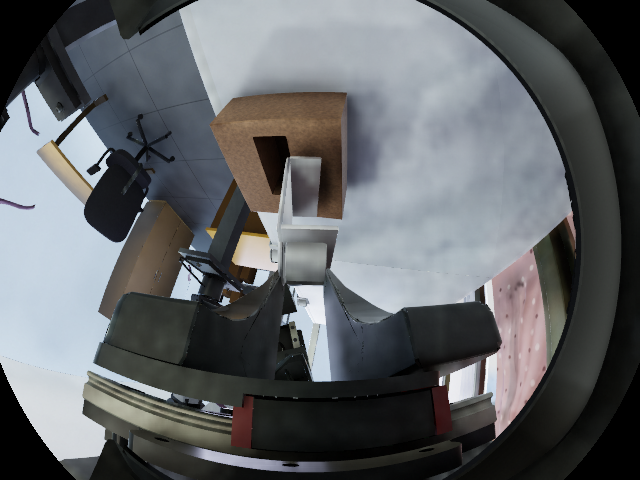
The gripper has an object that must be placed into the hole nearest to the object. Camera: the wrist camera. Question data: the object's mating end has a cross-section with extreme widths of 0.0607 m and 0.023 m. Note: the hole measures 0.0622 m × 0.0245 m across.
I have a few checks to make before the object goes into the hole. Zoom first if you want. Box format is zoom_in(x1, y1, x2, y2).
zoom_in(150, 60, 410, 320)
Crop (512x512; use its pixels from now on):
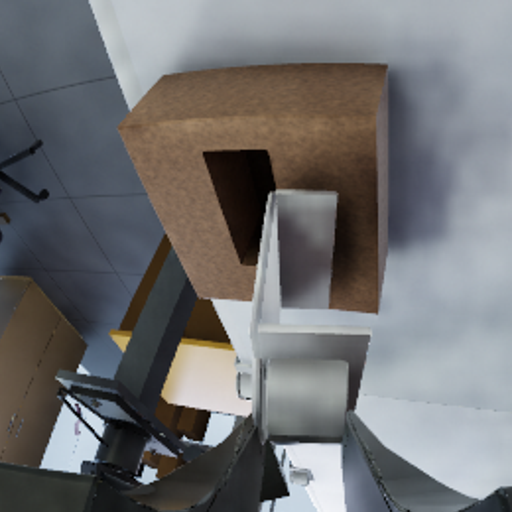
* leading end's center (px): [302, 253]
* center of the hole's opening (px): [252, 215]
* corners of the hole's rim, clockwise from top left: [201, 151], [267, 149], [294, 268], [241, 265]
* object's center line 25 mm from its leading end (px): [299, 303]
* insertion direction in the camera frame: [0.17, -0.86, 0.48]
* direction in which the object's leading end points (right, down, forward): [-0.01, -0.83, 0.56]
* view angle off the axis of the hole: 48 degrees
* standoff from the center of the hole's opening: 8.3 mm
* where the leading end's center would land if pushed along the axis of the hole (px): [306, 237]
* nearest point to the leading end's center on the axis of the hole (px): [245, 230]
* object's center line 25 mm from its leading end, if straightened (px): [287, 306]

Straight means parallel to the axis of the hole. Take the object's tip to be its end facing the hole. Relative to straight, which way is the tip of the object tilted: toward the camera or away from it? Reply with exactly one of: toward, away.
away

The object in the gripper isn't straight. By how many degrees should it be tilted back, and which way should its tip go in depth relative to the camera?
8°, tip toward the camera

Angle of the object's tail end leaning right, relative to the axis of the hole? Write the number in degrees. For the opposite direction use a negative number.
8

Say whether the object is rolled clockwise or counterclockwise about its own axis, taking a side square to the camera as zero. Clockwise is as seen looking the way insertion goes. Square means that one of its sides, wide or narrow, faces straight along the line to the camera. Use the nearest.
counterclockwise

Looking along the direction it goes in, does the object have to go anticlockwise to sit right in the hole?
Yes

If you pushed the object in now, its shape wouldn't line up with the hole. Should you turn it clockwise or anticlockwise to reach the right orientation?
Turn it anticlockwise.

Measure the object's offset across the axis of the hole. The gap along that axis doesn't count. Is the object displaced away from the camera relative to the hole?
Yes

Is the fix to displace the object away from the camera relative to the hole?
No
